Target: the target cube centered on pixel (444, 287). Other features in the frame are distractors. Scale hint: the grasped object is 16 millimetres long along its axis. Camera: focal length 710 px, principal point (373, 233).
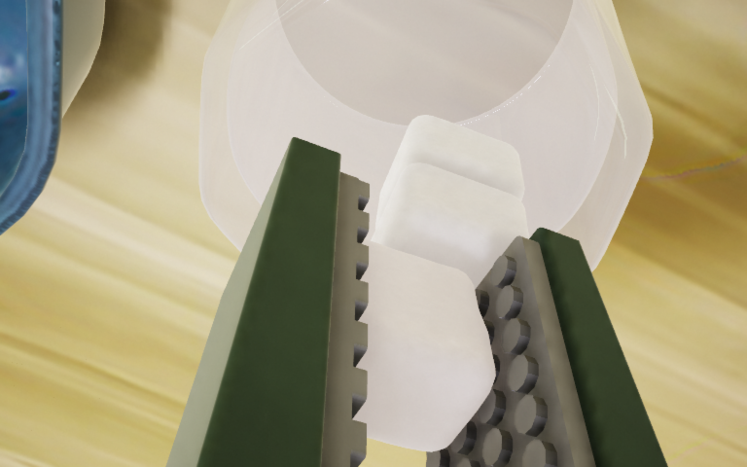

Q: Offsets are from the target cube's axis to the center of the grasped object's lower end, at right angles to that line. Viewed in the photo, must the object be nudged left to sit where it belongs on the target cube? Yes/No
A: No

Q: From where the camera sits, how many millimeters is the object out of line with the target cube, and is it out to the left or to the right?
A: 6.6 mm, to the left

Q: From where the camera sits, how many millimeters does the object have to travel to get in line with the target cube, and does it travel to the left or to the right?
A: 6.6 mm, to the right

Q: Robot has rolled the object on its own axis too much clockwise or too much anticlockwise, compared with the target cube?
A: clockwise

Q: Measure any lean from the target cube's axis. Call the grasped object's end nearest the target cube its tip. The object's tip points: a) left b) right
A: a

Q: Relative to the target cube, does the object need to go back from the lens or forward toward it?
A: Back from the lens, 2.6 mm.

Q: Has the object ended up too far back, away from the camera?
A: No

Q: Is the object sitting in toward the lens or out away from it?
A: in
